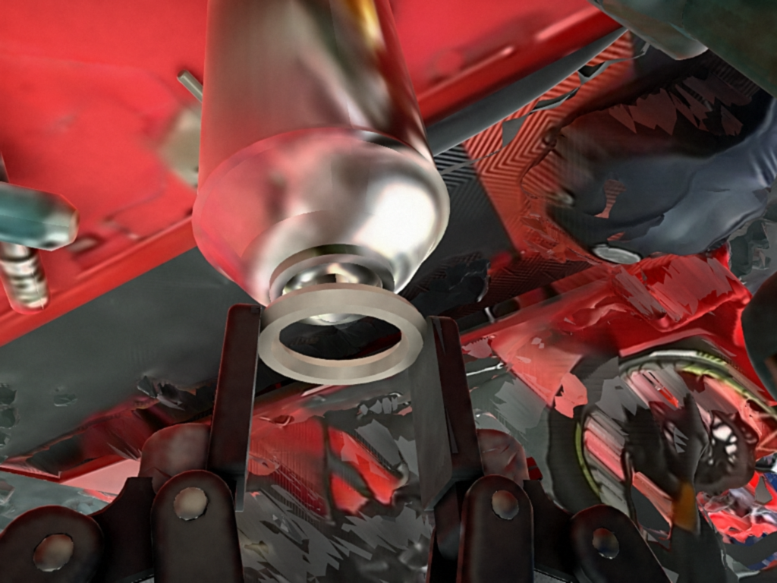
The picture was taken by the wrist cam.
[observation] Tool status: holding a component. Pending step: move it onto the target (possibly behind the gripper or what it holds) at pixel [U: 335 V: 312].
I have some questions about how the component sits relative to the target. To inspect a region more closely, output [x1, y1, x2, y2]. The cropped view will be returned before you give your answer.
[240, 190, 480, 430]
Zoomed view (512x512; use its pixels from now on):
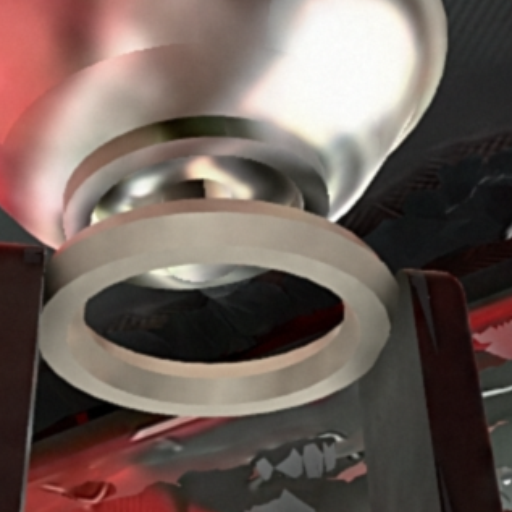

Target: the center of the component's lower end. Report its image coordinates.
(215, 297)

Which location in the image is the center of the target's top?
(203, 262)

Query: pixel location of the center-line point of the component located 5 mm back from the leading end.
(215, 337)

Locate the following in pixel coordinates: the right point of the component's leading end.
(393, 290)

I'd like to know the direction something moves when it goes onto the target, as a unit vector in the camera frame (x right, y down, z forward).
[-0.15, -0.82, 0.55]

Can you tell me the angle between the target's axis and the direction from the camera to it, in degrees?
58°

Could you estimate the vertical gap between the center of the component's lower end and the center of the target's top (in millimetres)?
2.7 mm

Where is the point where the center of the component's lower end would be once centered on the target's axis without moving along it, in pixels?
(206, 283)

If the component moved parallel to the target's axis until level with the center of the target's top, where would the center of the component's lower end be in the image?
(212, 276)

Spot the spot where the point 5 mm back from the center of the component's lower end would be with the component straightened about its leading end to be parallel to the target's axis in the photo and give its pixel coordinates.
(220, 337)

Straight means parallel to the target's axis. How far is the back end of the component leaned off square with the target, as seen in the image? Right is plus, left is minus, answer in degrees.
-6°

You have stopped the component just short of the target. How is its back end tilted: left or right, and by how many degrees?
Left, 6°

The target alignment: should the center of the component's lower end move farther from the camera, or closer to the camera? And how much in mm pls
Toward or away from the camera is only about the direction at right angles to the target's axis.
closer, 3.3 mm

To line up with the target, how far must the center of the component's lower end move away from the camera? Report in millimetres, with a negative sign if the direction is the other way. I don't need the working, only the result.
-3.3

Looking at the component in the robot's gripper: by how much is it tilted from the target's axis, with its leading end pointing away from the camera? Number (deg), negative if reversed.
1

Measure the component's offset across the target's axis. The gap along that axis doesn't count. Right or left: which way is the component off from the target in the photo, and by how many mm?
Right, 0.8 mm

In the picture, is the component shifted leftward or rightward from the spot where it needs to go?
It's shifted rightward.

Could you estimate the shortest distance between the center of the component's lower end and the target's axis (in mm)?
3.4 mm
